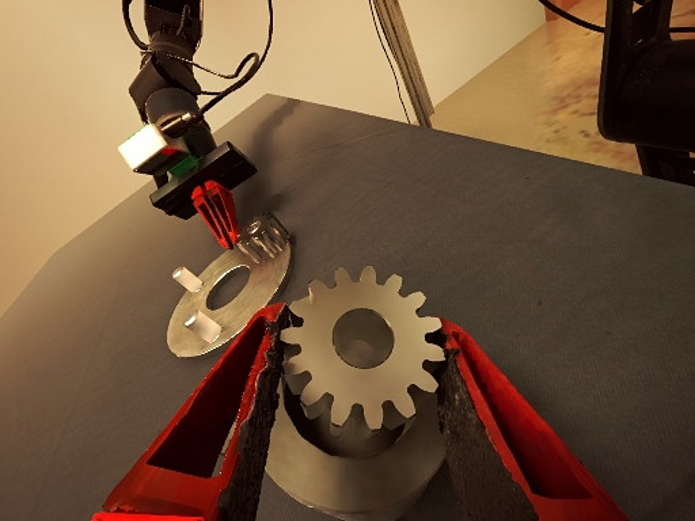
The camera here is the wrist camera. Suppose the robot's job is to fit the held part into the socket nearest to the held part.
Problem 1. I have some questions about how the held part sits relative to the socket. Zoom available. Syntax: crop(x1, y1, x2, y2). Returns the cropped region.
crop(210, 250, 470, 510)
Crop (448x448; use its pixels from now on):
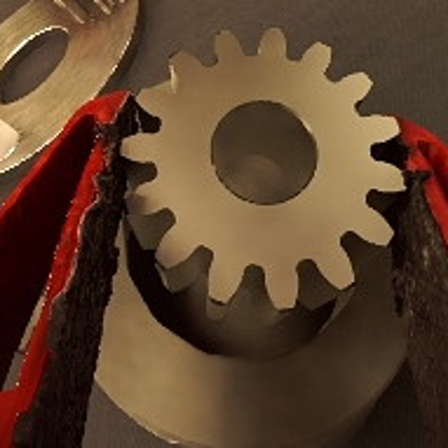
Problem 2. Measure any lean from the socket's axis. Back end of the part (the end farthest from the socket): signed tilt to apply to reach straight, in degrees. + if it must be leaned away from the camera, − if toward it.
6°
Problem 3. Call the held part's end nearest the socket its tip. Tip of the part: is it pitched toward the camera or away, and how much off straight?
Away, 6°
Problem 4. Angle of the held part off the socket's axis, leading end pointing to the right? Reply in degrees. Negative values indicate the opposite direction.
0
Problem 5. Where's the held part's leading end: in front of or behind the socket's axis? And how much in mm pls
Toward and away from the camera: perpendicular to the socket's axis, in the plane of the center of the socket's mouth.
behind, 0.7 mm
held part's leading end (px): (251, 195)
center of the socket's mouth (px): (244, 220)
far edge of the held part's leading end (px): (282, 96)
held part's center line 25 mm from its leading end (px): (264, 150)
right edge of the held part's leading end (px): (364, 234)
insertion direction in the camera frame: [-0.09, 0.62, 0.78]
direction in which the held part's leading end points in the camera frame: [-0.05, 0.53, 0.84]
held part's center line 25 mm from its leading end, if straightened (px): (270, 134)
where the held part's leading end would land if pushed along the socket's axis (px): (244, 217)
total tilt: 6 degrees
